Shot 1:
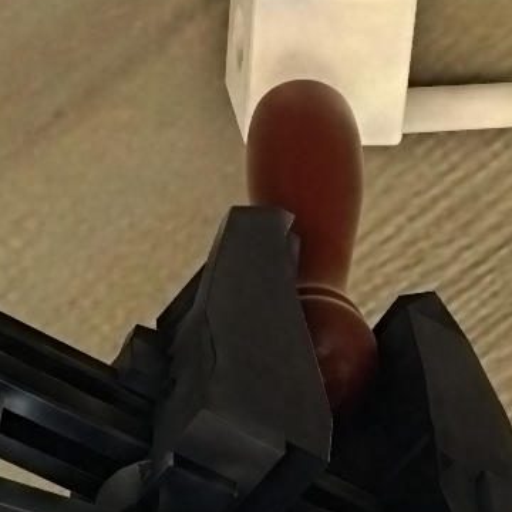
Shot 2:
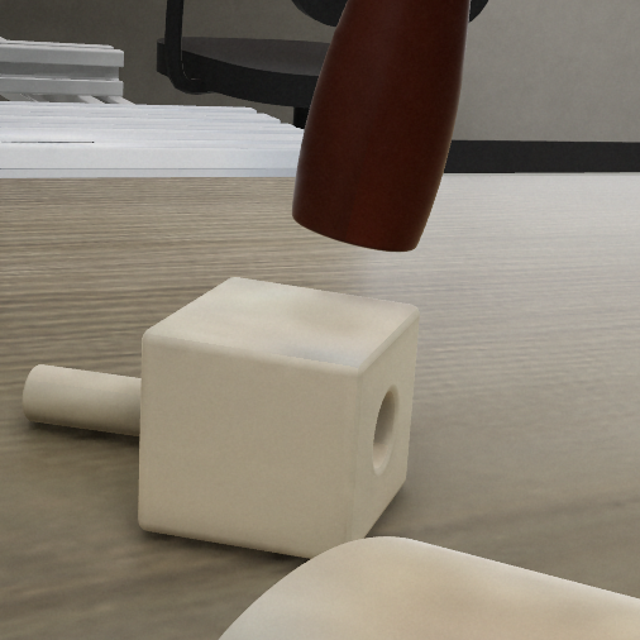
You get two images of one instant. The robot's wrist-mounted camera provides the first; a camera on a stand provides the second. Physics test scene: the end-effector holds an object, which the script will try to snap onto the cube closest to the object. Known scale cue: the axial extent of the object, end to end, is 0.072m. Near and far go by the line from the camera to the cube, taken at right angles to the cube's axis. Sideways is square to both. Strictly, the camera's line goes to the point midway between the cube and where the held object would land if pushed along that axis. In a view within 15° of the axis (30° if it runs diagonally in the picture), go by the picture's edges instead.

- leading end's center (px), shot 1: (302, 122)
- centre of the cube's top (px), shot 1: (331, 71)
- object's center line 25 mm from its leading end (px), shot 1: (305, 203)
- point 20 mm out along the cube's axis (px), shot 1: (354, 121)
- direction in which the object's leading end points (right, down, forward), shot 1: [-0.03, -0.48, 0.87]
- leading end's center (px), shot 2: (354, 234)
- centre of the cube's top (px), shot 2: (290, 314)
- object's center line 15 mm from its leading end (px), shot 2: (380, 127)
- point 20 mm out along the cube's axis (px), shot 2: (299, 168)
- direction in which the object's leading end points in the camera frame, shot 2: [-0.28, 0.93, 0.22]
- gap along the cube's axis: 11.4 mm
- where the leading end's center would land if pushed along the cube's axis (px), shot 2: (348, 314)
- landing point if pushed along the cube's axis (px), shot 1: (291, 94)
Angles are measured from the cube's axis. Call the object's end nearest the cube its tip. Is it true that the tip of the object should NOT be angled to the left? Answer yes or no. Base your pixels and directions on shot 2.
yes
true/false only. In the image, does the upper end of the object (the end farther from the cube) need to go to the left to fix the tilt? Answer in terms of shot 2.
true
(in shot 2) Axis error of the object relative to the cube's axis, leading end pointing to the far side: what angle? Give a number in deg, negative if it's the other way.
-2
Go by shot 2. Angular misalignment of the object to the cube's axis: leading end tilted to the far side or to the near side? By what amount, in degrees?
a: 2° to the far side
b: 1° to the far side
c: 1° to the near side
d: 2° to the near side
d
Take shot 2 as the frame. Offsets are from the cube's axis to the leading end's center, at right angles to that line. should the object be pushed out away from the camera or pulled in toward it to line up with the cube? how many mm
pulled in toward the camera, 2.1 mm
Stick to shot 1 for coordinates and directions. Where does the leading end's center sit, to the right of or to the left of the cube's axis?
left
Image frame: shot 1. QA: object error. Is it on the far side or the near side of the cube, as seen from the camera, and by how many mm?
Far side, 0.9 mm
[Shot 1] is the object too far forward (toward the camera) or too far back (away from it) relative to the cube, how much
too far back, 0.9 mm
